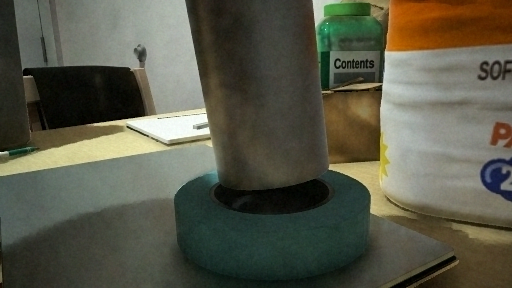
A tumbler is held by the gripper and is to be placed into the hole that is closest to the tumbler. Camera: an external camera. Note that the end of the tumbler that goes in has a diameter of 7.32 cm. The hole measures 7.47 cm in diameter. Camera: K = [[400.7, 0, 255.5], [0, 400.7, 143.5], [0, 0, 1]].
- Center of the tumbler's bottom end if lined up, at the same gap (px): (271,176)
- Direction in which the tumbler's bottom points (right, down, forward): [0.15, 0.98, 0.15]

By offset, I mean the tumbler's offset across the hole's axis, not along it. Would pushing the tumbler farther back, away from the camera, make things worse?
Yes

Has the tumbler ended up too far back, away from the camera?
Yes
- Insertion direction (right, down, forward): [0.03, 0.97, 0.23]

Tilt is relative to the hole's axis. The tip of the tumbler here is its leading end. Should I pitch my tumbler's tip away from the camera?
Yes.

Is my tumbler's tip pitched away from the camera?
No.
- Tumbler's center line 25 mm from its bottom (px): (268,137)
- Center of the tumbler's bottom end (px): (274,174)
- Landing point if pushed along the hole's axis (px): (274,187)
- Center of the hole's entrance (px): (271,189)
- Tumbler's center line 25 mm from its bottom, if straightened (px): (273,137)
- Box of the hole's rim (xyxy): [213, 172, 329, 212]
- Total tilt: 8.2°
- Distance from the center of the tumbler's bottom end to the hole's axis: 4.3 mm
